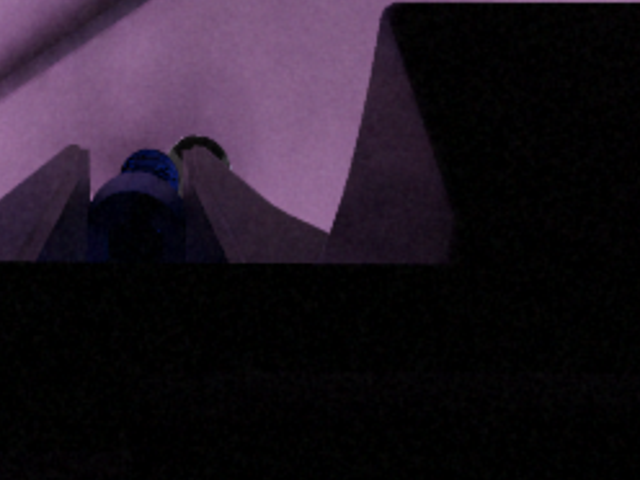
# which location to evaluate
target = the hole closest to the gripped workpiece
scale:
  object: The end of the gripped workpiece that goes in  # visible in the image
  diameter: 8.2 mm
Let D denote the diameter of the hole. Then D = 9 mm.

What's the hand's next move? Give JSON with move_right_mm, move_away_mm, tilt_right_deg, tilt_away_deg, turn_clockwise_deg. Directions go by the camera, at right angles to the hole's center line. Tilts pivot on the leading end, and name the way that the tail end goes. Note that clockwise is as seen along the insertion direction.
{"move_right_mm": 6.4, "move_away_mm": 0.2, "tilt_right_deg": 1, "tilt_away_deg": 5, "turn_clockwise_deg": 0}
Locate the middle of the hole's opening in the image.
(197, 170)
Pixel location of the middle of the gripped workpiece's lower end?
(149, 180)
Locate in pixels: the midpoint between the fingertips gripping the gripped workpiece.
(131, 177)
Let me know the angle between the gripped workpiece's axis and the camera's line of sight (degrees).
16
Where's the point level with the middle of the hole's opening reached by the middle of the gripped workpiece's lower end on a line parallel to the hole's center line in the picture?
(152, 161)
